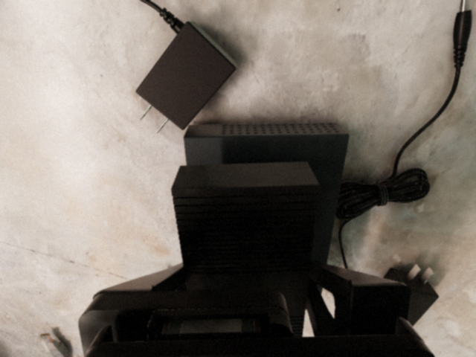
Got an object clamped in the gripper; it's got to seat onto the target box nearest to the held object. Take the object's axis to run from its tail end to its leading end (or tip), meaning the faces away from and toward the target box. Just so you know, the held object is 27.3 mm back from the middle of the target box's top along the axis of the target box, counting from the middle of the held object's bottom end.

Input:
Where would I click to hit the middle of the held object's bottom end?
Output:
(246, 262)
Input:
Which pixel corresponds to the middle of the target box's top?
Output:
(263, 239)
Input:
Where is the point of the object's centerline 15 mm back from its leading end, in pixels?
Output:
(246, 281)
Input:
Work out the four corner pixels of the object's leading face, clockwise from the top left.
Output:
(180, 165), (306, 161), (292, 331), (203, 334)
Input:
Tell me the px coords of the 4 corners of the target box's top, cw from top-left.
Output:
(182, 137), (350, 134), (319, 310), (201, 312)
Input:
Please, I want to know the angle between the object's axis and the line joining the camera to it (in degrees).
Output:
43.7
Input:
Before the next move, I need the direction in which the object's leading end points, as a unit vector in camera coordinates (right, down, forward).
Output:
[-0.01, -0.46, 0.89]
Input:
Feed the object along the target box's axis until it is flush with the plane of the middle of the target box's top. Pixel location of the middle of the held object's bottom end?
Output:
(244, 235)
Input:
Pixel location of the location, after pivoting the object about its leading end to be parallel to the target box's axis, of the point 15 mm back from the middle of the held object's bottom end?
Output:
(246, 281)
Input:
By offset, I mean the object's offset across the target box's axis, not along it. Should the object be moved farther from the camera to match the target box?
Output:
Yes
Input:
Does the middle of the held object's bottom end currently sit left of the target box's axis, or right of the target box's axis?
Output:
left
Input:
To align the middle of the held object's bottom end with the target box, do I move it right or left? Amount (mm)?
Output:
13 mm right
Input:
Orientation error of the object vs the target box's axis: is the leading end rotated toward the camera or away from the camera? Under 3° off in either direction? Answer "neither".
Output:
neither
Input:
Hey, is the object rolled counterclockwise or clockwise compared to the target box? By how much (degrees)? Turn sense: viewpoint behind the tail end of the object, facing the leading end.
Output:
1.0° counterclockwise
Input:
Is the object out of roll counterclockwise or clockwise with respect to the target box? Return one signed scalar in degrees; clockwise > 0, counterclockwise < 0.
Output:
-1.0
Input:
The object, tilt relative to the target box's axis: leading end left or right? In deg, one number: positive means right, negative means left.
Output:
-0.3
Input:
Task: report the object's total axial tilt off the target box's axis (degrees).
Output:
0.8
